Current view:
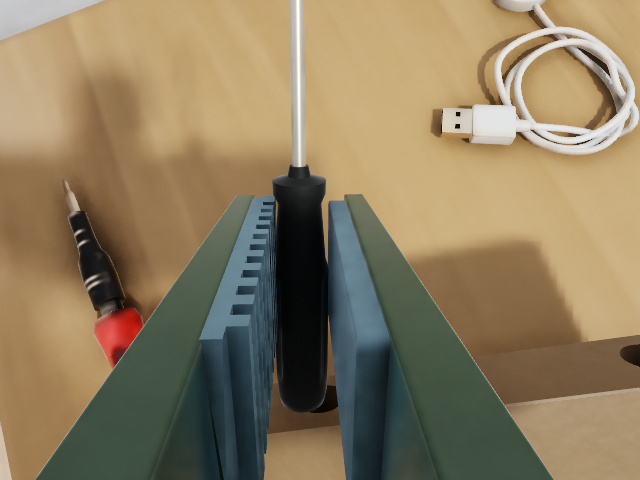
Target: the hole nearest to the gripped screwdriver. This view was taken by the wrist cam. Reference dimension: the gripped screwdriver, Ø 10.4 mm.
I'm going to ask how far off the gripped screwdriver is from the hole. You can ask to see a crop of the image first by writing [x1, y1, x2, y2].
[160, 190, 450, 480]
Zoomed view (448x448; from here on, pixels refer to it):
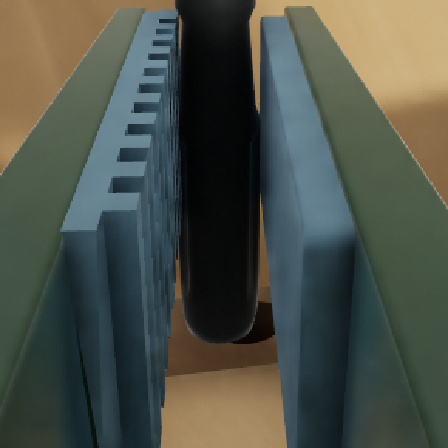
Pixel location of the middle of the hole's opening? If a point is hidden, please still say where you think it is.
(250, 322)
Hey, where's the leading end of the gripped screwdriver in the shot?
(220, 324)
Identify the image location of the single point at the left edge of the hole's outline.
(215, 330)
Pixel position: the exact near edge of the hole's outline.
(255, 343)
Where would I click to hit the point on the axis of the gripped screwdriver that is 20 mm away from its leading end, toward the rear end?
(218, 198)
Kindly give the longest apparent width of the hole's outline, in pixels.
71
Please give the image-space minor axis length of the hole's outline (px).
41
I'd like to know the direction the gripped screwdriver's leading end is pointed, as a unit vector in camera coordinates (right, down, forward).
[0.00, 0.93, 0.38]
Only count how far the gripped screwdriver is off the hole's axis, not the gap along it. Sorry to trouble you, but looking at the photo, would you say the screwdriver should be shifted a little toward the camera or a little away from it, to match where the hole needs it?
away
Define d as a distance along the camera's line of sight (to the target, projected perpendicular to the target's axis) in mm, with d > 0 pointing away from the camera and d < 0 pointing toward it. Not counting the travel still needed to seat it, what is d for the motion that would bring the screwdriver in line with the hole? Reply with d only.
10.5
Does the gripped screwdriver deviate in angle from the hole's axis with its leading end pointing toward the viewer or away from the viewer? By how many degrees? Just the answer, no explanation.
10.1° away
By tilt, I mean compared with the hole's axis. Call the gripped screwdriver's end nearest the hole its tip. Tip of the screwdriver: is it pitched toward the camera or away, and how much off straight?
Away, 10.1°
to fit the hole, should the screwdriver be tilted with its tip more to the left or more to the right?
right
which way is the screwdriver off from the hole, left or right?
left
